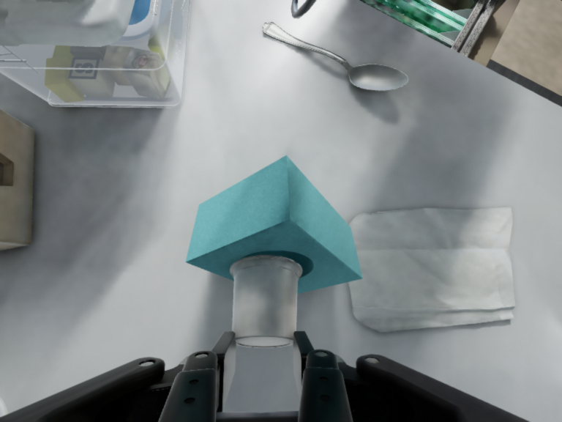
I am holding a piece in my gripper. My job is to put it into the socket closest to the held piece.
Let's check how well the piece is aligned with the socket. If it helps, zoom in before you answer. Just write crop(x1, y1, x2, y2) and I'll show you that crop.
crop(200, 220, 380, 400)
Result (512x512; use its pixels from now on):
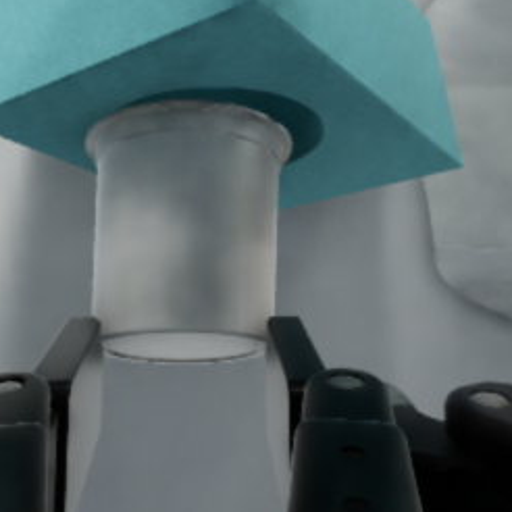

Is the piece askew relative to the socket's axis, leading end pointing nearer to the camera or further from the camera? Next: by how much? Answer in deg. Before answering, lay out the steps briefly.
If it were straight, the piece would be seen about 68° from end-on
It's seen about 66° from end-on
Its back end leans 68 - 66 = 2° nearer to the camera, so its leading end points further from the camera
Answer: further, 2°

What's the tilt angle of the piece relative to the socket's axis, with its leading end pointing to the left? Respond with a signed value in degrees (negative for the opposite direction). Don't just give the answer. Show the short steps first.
Leading end at (189, 147)
30 mm back along its center line: (185, 277)
If it were straight, that would be at (187, 278)
The difference has a component of 2.3 px to the left
At about 4.58 px/mm, that's 2.3 / 4.58 = 0.5 mm
Its back end leans asin(0.5 / 30) = 1° that way, so its leading end points to the right
Answer: -1

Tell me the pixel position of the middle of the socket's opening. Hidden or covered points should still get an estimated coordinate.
(213, 137)

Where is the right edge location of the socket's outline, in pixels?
(323, 136)

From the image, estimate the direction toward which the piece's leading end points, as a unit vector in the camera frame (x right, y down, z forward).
[-0.01, -0.78, 0.62]

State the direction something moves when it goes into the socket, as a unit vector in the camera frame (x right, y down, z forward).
[-0.02, -0.80, 0.59]

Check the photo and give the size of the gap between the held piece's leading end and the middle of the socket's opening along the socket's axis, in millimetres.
1.0 mm

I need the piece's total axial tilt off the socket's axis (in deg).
2°
